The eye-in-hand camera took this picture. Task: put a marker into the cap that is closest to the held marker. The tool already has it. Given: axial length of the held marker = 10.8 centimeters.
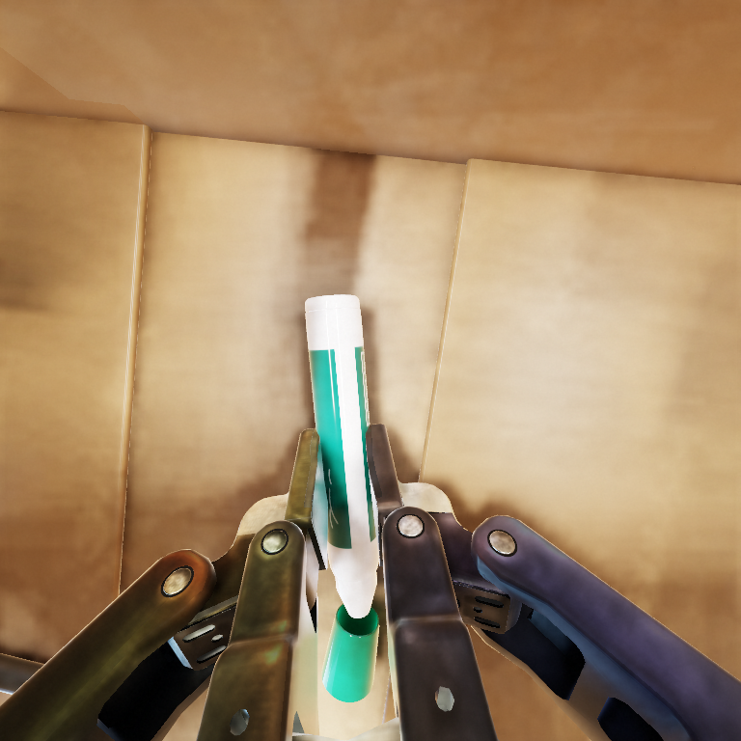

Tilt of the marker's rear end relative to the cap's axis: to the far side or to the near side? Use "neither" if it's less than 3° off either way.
neither

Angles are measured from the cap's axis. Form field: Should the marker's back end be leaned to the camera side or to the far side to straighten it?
The back end should be leaned 2° to the far side.

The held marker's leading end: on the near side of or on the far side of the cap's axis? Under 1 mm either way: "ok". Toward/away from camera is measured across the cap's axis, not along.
near side
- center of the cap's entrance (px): [357, 617]
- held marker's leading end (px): [358, 608]
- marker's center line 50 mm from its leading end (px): [346, 472]
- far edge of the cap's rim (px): [360, 602]
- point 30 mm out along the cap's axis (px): [370, 539]
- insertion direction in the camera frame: [-0.16, 0.98, 0.09]
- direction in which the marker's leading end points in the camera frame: [0.08, 0.99, 0.10]
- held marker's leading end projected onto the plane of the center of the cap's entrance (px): [356, 621]
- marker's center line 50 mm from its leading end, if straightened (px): [382, 473]
